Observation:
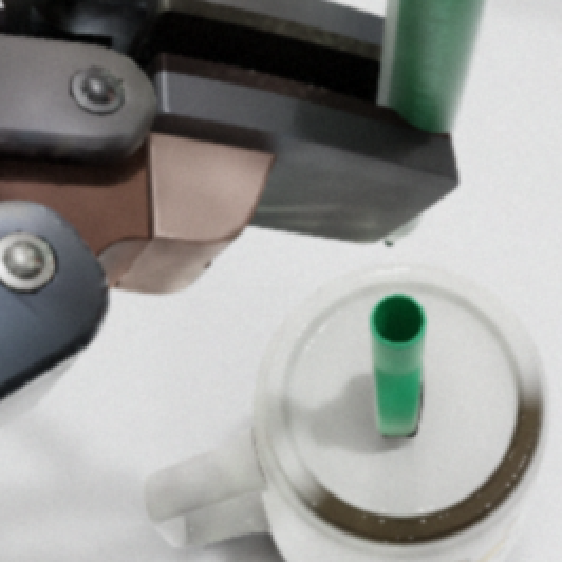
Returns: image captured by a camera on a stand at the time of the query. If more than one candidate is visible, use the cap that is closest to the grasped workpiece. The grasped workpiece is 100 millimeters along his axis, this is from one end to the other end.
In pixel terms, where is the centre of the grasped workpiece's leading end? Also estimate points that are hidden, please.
(388, 246)
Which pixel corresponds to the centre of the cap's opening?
(398, 319)
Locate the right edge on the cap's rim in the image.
(423, 319)
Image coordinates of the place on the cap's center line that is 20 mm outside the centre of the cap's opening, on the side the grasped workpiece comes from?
(397, 268)
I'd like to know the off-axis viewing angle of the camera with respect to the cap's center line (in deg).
24
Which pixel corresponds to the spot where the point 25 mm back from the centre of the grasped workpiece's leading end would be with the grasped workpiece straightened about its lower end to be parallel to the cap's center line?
(383, 160)
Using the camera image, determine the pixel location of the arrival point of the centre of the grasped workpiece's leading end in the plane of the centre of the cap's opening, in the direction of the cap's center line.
(389, 286)
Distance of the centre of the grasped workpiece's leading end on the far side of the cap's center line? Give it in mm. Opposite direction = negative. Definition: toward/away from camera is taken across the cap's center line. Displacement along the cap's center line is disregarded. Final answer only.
7
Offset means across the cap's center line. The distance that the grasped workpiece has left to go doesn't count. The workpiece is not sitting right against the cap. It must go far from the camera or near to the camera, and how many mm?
Near to the camera, by 7 mm.
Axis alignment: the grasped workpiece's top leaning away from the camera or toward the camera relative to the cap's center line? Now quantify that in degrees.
6° toward
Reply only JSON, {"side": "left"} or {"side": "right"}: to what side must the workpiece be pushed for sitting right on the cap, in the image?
{"side": "right"}
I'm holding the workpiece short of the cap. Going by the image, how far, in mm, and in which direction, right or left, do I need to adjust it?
2 mm, right
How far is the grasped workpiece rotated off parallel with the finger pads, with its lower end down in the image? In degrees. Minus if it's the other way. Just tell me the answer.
0
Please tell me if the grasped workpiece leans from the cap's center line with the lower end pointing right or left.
Left
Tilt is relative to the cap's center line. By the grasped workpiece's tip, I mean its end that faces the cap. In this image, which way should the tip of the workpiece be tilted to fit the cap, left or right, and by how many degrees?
Right, 7 degrees
